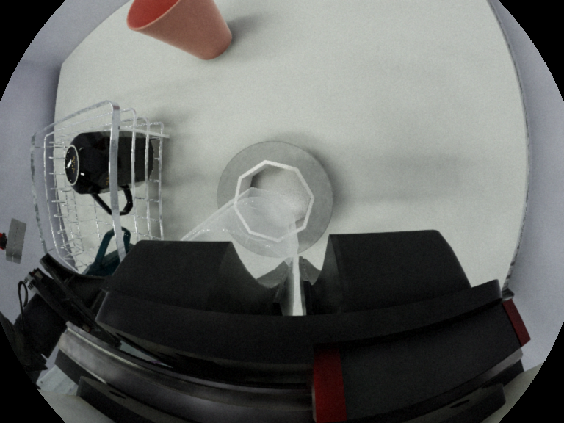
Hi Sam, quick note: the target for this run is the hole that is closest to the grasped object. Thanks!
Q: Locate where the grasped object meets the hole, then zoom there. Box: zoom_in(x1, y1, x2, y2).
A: zoom_in(190, 110, 360, 280)
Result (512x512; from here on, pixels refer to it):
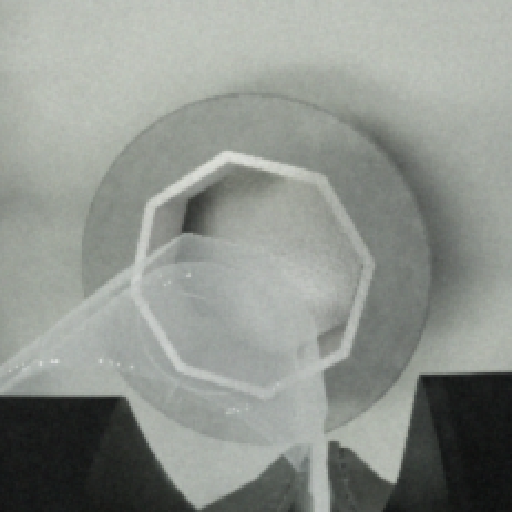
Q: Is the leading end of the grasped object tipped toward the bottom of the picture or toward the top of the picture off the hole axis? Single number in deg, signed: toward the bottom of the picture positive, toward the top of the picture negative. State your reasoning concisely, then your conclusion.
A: Leading end at (209,330)
50 mm back along its center line: (172,423)
If it were straight, that would be at (156,385)
The difference has a component of 38.9 px toward the bottom of the picture
At about 3.71 px/mm, that's 38.9 / 3.71 = 10.5 mm
Its tail end leans asin(10.5 / 50) = 12° that way, so its leading end points toward the top of the picture
=> -12
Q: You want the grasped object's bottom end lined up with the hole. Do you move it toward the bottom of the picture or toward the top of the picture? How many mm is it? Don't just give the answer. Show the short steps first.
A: Leading end at (209,330), hole at (246,278)
Gap along the axis ≈ 16.9 mm
Pushed straight in, it lands at (222,316)
Its miss has a component of 39.2 px toward the bottom of the picture
Scale that way ≈ 2.87 px/mm
Offset = 39.2 / 2.87 = 13.7 mm
=> up, 13.7 mm
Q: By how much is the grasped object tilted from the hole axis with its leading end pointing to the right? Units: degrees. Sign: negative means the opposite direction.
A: -4
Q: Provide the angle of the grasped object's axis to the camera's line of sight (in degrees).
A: 31 degrees
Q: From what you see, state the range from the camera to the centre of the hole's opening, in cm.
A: 21.1 cm
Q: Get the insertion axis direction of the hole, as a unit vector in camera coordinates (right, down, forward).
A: [0.16, -0.24, 0.96]
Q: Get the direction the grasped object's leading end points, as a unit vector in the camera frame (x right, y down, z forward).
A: [0.10, -0.44, 0.89]
